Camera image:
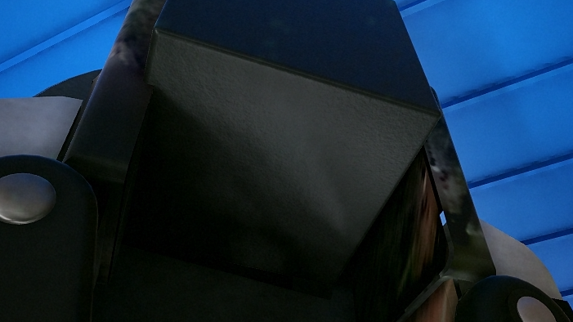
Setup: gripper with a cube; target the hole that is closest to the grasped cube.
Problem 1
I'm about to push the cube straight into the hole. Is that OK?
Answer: Not yet. Turn the cube 3 deg clockwise, as seen from its back end. Then slide it straight in.
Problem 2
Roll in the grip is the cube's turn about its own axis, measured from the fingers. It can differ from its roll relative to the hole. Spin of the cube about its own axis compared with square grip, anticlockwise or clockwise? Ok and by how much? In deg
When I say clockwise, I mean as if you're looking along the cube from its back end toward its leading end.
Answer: Clockwise, 1 deg
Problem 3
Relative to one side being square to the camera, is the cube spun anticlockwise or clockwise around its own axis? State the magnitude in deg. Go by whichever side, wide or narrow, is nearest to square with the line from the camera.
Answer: Anticlockwise, 9 deg
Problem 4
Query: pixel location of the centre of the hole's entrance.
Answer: (233, 187)
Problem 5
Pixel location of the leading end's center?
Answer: (236, 186)
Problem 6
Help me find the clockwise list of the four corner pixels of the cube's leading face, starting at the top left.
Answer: (158, 105), (323, 150), (334, 287), (111, 238)
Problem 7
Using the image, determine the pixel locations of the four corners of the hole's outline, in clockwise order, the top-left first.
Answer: (157, 100), (329, 154), (331, 300), (92, 236)
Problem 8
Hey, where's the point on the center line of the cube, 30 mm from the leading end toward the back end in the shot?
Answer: (291, 42)
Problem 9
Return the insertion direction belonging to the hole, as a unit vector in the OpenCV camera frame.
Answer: [-0.33, 0.75, 0.58]
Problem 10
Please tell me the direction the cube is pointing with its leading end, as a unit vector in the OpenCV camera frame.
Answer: [-0.32, 0.75, 0.58]
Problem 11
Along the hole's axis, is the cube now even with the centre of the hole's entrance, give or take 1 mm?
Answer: Yes
